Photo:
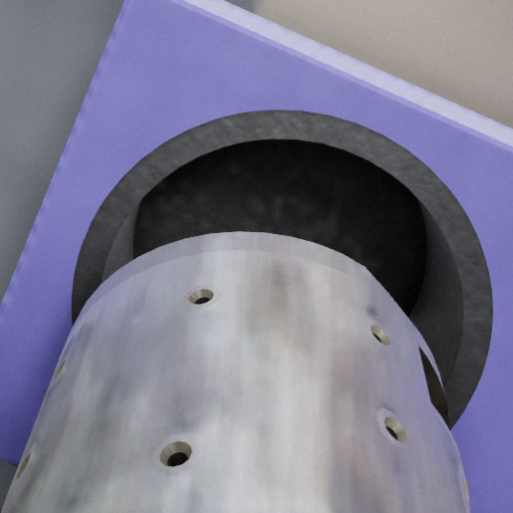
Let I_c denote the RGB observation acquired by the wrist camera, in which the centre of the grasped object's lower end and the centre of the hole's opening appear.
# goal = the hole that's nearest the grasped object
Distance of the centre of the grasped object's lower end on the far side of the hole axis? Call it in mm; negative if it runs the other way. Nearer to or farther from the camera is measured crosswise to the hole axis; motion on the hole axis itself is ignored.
8.5

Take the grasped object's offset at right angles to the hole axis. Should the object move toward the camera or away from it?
toward

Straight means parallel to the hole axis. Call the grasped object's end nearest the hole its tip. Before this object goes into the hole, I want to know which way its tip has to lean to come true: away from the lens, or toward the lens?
Away from the lens

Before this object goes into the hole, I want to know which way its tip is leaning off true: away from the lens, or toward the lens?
Toward the lens

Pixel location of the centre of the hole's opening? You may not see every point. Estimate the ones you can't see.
(279, 317)

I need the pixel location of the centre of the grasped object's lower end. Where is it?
(248, 393)

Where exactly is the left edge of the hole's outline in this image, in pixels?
(99, 309)

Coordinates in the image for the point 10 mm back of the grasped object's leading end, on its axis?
(244, 446)

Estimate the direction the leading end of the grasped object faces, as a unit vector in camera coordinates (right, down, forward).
[0.06, -0.41, 0.91]

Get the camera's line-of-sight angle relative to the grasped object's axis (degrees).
42

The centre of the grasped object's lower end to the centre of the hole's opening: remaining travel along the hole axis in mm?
7.9 mm

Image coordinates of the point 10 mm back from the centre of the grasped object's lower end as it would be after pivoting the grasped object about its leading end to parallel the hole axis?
(245, 431)

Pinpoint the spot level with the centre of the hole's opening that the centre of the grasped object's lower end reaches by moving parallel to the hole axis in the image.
(249, 368)

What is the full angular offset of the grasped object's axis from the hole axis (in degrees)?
14
